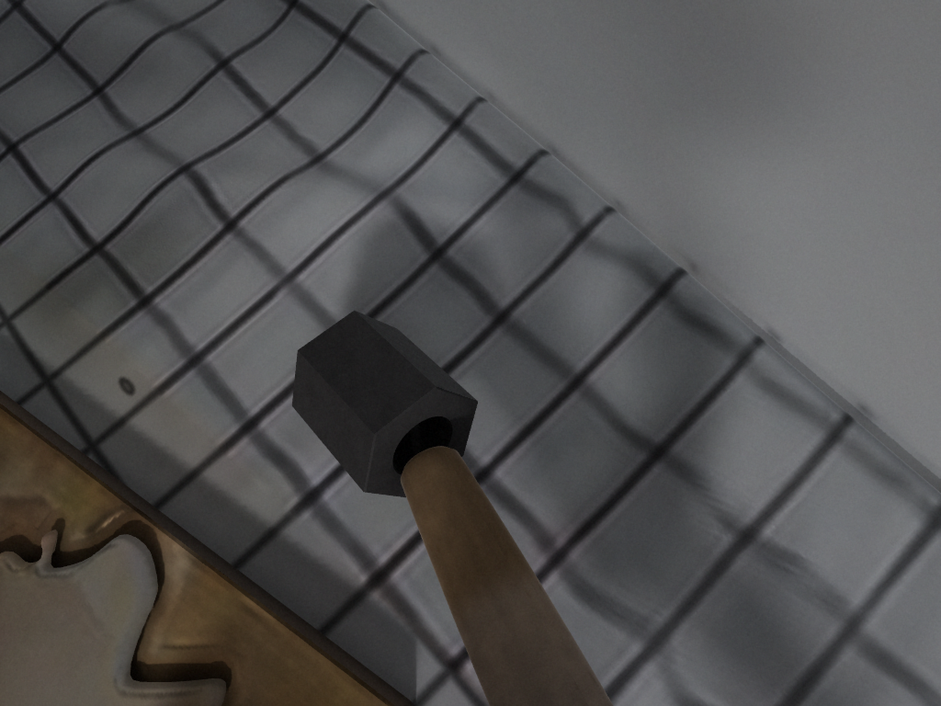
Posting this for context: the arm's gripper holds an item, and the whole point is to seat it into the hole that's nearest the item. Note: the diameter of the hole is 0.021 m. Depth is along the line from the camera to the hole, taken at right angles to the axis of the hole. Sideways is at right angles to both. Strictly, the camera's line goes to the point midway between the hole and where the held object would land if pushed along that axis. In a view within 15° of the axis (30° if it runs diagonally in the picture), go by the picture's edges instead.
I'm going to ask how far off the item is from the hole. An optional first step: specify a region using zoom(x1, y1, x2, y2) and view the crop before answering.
zoom(310, 336, 680, 706)
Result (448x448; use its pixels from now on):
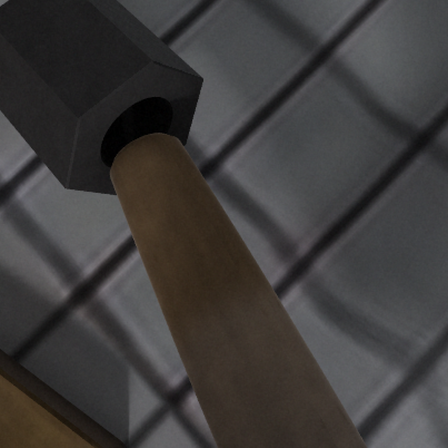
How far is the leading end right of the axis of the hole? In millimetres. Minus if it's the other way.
-2.1
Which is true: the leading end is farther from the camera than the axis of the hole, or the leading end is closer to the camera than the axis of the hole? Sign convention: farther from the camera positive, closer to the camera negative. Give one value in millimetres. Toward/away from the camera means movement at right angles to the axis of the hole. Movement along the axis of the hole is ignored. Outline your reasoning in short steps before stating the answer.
Leading end at [141, 150], hole at [137, 133]
Gap along the axis ≈ 4.0 mm
Pushed straight in, it lands at [131, 140]
Its miss has a component of 0.4 px farther from the camera
Scale that way ≈ 2.33 px/mm
Offset = 0.4 / 2.33 = 0.2 mm
Final answer: 0.2
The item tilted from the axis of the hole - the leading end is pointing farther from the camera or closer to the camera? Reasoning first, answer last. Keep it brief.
If it were straight, the item would be seen about 58° from end-on
It's seen about 61° from end-on
Its rear end leans 61 - 58 = 3° farther from the camera, so its leading end points closer to the camera
Final answer: Closer
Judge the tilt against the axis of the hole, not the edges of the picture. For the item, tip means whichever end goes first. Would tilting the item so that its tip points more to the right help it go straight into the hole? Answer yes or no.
no
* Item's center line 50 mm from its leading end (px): [239, 346]
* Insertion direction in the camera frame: [-0.62, -0.52, 0.58]
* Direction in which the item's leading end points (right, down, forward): [-0.43, -0.70, 0.57]
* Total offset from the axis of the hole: 2.2 mm
